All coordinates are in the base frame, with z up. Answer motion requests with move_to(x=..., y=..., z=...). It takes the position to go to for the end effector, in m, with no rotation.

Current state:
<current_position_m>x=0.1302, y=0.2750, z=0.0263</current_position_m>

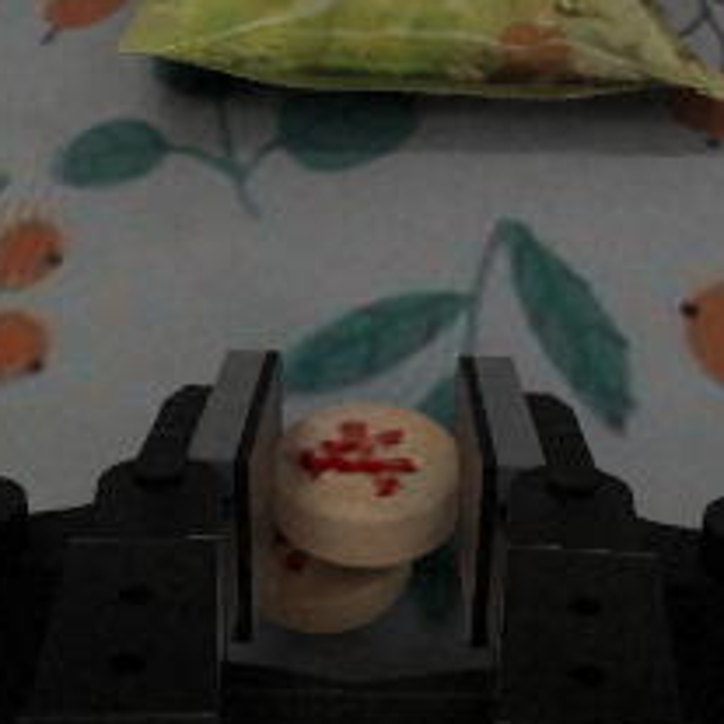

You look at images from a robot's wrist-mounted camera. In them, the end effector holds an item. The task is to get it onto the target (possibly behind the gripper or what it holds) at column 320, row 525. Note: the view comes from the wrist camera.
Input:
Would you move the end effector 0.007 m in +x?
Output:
move_to(x=0.1372, y=0.2750, z=0.0263)
